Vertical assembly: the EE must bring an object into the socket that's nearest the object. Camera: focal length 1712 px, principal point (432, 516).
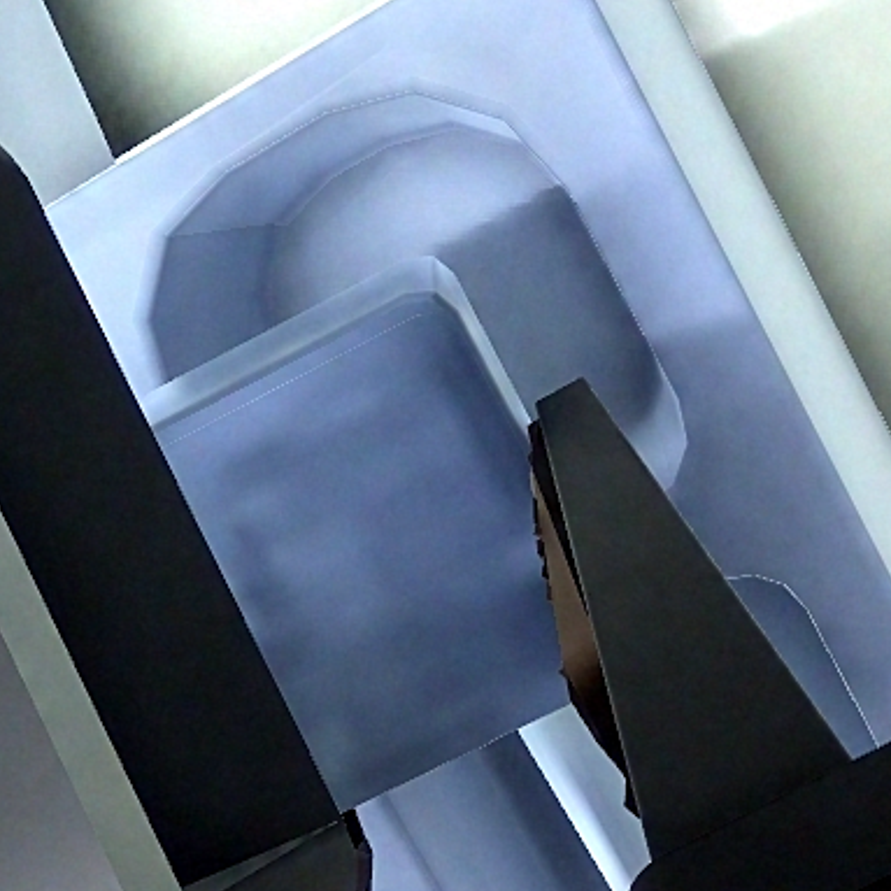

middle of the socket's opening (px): (406, 386)
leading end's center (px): (375, 499)
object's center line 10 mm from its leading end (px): (372, 539)
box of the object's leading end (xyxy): [122, 239, 619, 736]
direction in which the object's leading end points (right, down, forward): [-0.01, -0.30, 0.95]
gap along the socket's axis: 6.3 mm
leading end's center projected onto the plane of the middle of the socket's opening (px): (393, 477)

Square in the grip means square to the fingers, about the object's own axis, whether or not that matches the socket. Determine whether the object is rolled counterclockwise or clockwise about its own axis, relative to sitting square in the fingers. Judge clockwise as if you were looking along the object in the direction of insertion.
clockwise

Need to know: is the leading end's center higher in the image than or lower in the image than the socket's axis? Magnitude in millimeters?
7.8 mm lower

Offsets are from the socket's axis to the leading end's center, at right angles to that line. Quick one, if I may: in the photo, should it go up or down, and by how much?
Up, 7.8 mm

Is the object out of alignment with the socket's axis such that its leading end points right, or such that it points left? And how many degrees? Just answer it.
12° left
